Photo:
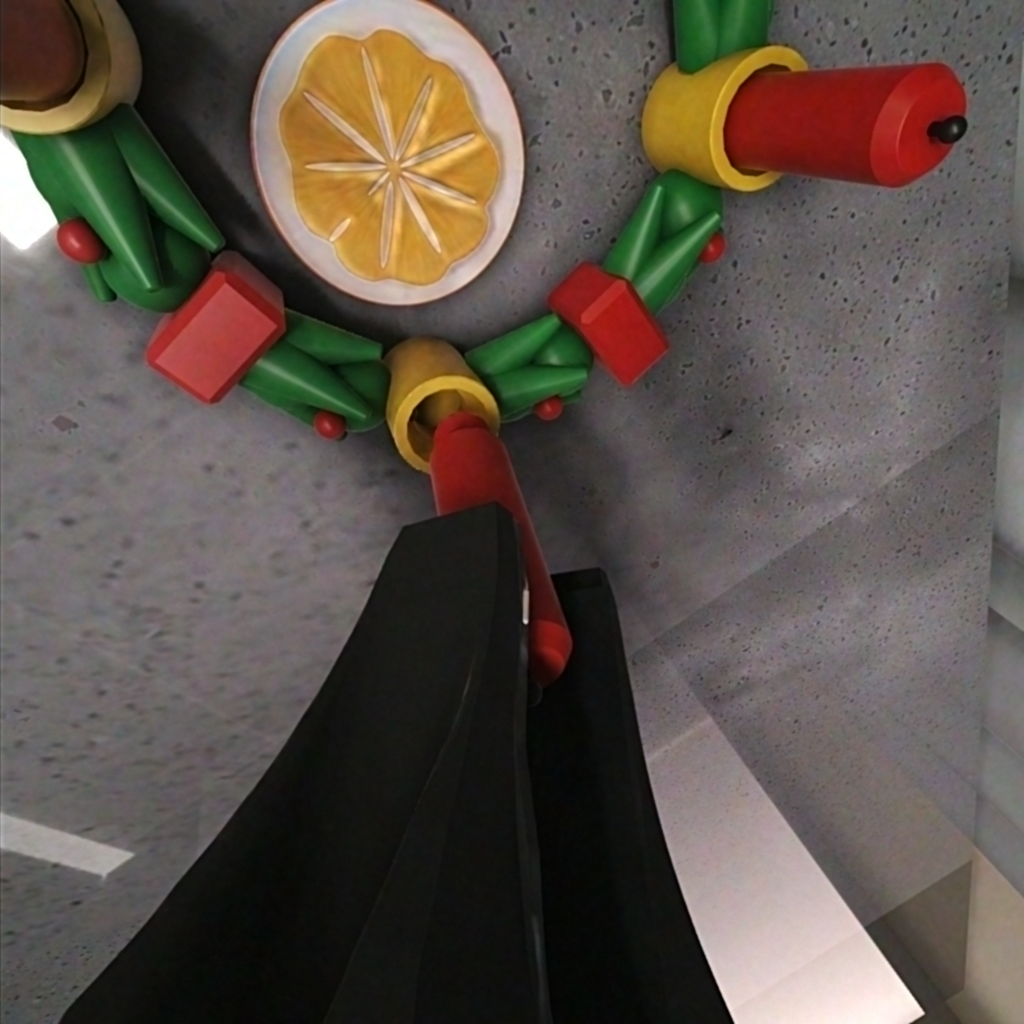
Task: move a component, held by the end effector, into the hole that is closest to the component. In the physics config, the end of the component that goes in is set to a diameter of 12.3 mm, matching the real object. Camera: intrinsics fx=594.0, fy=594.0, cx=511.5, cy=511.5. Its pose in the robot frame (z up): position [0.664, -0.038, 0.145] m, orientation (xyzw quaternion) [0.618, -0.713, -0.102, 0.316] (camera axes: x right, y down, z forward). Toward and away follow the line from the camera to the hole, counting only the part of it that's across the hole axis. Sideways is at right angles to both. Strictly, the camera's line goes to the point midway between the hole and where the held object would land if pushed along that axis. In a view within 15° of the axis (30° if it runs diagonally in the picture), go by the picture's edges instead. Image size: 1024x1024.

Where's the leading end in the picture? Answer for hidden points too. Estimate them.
[461, 433]
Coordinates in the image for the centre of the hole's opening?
[448, 428]
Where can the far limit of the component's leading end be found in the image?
[473, 453]
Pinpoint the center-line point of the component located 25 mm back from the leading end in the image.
[480, 508]
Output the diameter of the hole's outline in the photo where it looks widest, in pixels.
84
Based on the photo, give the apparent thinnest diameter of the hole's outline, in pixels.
74
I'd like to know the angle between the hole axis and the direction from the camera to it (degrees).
29
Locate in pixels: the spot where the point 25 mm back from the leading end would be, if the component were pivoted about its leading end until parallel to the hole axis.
[496, 492]
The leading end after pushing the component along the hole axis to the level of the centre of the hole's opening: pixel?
[456, 425]
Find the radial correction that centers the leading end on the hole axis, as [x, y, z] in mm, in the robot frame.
[-0.2, 1.9, 0.0]
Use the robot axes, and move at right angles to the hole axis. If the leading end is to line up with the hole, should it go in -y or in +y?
+y
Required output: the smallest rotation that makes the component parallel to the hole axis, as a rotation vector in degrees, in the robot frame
[7, 7, 0]
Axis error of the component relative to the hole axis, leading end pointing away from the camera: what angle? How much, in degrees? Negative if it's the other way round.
-4
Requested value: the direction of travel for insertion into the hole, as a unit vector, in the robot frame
[0.00, 0.00, -1.00]
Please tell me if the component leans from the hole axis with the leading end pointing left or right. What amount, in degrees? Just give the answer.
9 degrees right
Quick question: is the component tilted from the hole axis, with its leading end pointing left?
No
